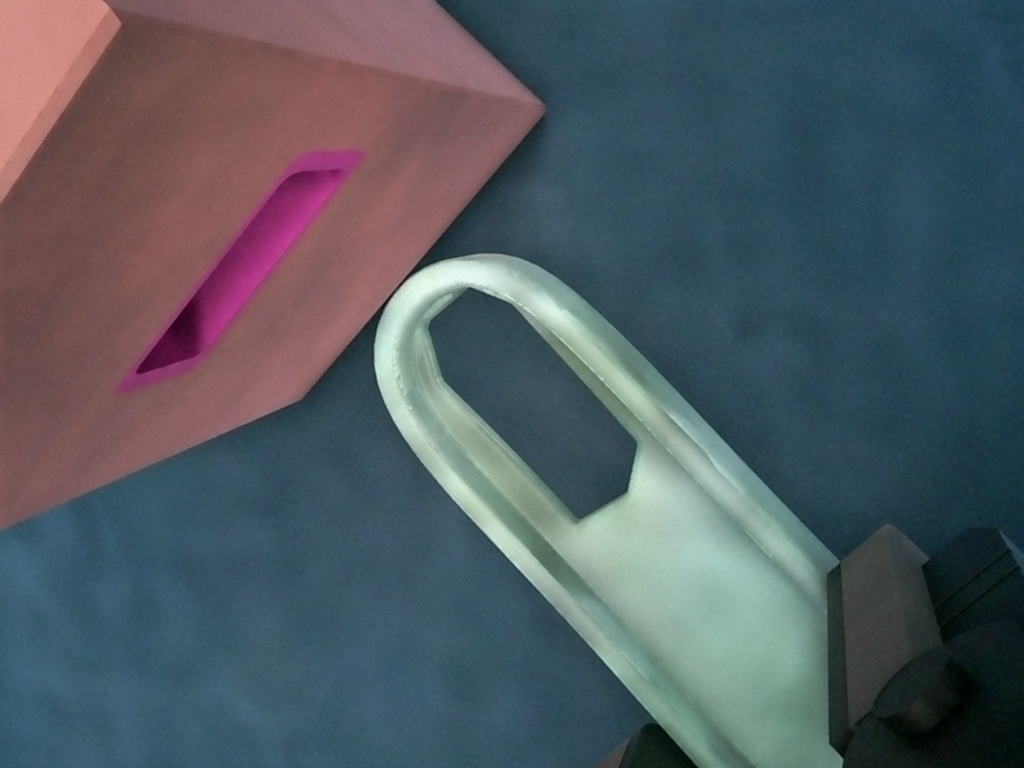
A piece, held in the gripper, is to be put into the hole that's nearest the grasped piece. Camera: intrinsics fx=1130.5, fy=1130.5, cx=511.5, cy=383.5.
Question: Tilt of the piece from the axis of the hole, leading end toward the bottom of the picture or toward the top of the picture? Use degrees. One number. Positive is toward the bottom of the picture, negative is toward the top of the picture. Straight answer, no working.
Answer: -2
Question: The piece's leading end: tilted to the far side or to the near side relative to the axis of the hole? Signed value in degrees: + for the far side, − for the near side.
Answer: 1
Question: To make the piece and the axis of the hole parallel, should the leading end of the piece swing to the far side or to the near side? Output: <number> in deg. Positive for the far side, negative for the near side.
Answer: -1
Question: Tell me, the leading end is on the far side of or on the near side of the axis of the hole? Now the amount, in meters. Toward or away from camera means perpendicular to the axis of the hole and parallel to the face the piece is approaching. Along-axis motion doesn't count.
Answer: Far side, 0.0051 m
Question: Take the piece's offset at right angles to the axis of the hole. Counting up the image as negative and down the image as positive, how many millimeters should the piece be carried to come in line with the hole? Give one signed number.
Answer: +10.4 mm
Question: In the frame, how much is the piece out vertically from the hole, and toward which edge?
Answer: 10.4 mm, toward the top edge
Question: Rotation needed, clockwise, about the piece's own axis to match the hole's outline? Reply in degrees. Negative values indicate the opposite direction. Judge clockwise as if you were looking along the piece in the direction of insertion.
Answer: -1
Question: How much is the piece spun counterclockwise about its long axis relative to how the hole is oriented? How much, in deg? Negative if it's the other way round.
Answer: -1
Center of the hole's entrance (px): (242, 271)
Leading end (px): (411, 284)
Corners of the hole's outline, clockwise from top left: (291, 169), (349, 169), (200, 355), (130, 376)
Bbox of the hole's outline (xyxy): [130, 169, 349, 376]
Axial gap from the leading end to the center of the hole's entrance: 0.0112 m
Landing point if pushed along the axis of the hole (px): (330, 205)
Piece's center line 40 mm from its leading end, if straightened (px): (709, 574)
